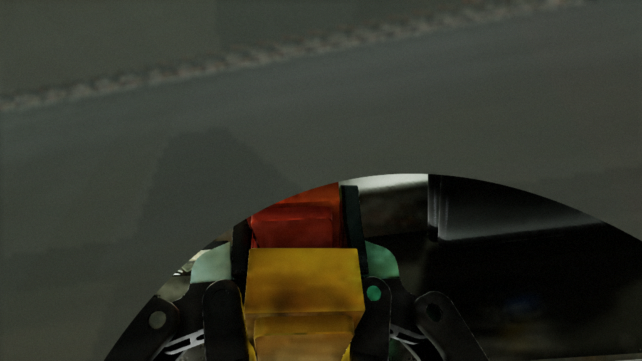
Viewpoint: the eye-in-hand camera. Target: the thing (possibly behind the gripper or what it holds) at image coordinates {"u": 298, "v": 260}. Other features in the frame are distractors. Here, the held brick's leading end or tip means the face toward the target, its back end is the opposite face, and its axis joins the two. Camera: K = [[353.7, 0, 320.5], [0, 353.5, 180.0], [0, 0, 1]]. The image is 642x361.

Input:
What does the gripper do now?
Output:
Turn the held brick 8° counterclockwise, as seen from its back end. Then guide it straight on.
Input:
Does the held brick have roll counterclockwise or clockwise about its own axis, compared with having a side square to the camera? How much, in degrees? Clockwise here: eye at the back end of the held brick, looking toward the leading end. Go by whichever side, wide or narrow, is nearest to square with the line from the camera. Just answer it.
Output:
clockwise, 3°
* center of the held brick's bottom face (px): (298, 291)
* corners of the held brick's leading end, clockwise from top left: (249, 247), (357, 247), (331, 320), (257, 322)
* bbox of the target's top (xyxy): [247, 217, 335, 290]
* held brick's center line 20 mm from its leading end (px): (299, 350)
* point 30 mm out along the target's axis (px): (298, 343)
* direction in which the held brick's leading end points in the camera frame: [-0.06, -0.76, 0.64]
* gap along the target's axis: 12.1 mm
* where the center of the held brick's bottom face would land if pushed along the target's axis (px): (298, 260)
